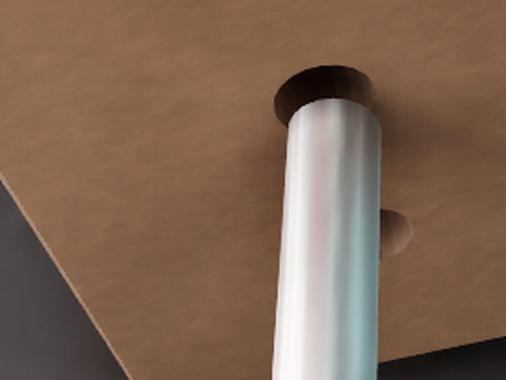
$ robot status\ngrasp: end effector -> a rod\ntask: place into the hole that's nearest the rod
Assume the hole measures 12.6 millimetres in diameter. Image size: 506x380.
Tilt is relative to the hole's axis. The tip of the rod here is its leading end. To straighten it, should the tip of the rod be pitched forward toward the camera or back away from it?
The tip should be pitched forward toward the camera.
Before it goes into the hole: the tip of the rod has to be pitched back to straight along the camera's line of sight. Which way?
Toward the lens
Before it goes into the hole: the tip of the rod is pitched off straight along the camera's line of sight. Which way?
Away from the lens
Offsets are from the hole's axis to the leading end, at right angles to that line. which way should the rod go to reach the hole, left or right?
left
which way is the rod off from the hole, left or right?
right
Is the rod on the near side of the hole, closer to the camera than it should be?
No
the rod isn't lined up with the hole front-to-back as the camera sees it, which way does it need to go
forward, toward the camera
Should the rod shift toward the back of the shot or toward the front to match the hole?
Toward the front
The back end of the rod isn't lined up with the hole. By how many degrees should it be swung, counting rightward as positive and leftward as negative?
+9°
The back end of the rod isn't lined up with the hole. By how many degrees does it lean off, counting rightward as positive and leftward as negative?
-9°
